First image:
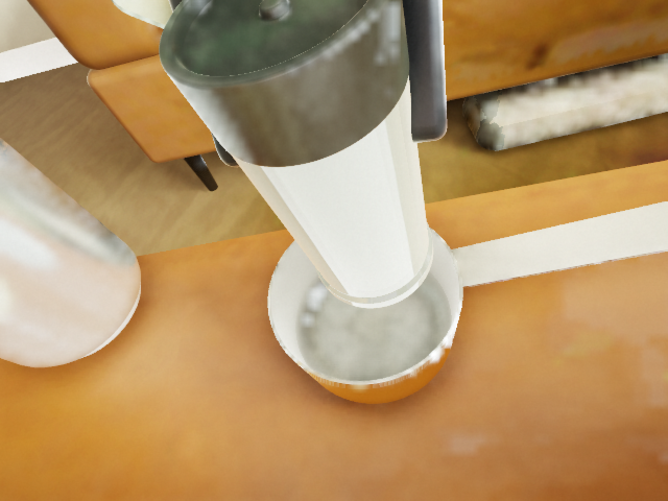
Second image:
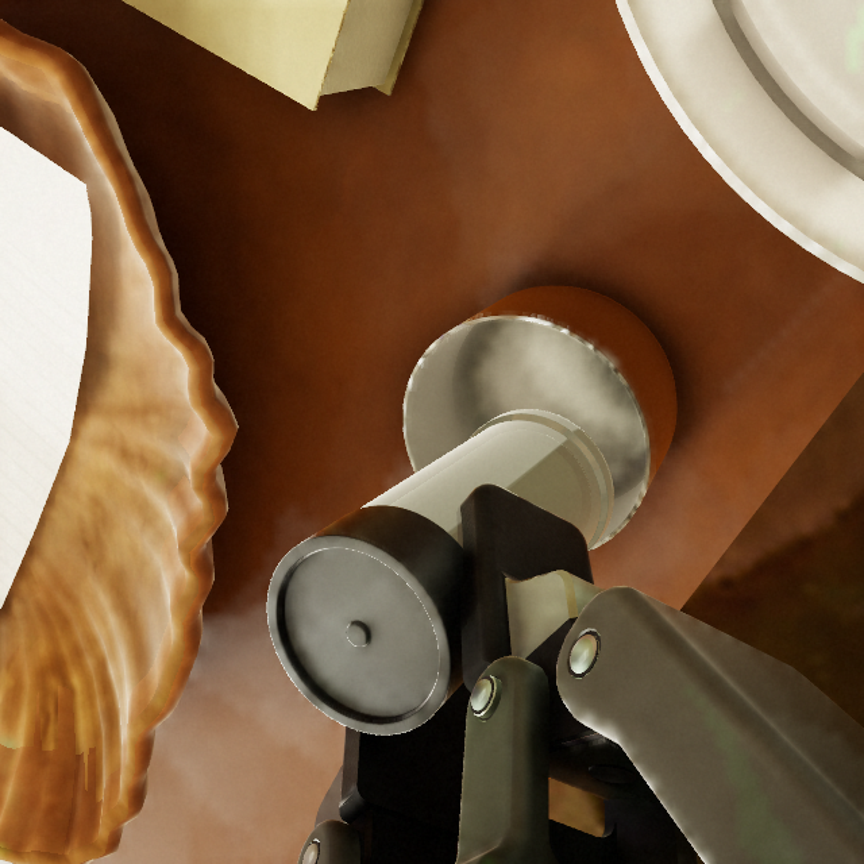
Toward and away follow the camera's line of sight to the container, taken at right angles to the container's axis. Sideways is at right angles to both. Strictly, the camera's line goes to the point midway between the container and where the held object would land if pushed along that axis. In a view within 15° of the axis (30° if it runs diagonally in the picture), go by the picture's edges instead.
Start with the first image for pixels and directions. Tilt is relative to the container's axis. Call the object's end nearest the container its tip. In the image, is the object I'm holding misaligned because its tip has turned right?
Yes
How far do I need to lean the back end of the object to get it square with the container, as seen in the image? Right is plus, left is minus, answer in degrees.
5°
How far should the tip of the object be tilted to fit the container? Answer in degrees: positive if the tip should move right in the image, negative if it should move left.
-5°
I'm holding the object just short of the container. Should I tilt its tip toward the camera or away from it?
Toward the camera.
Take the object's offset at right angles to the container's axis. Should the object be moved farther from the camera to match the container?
No
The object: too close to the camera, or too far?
Too far
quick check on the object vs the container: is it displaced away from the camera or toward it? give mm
away from the camera, 7.3 mm
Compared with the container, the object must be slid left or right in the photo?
Left
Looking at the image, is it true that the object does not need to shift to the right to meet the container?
Yes
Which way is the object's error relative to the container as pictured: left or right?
Right
